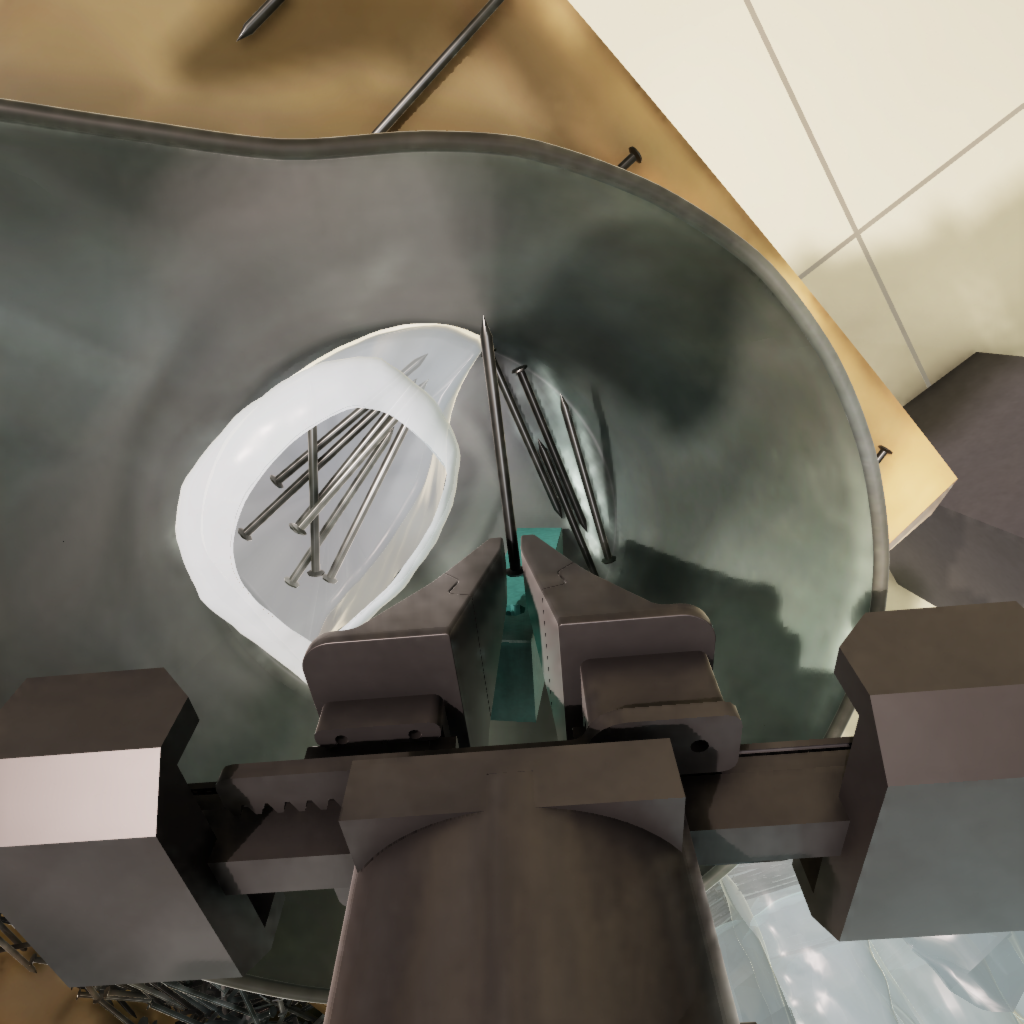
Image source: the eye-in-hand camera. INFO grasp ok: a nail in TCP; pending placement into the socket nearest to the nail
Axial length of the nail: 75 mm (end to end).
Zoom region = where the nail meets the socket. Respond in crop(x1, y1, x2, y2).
crop(410, 490, 600, 680)
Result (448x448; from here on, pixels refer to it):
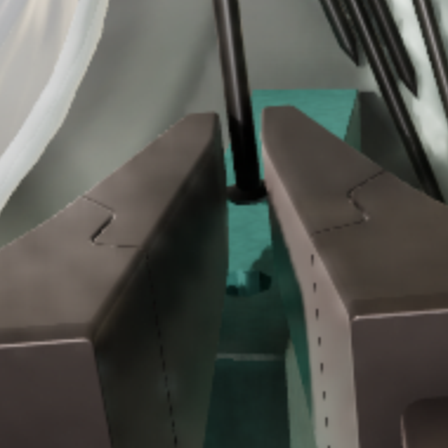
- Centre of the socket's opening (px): (243, 282)
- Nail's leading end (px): (250, 196)
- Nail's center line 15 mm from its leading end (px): (236, 86)
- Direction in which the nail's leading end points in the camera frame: [0.12, 0.94, 0.33]
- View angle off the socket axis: 62.8°
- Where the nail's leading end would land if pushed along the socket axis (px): (256, 287)
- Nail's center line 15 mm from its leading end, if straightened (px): (243, 86)
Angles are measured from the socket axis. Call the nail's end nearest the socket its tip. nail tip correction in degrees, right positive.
-3.2
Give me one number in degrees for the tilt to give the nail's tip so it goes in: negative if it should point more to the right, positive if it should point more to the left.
+3.2°
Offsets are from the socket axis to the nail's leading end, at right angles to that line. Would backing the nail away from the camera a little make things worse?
No
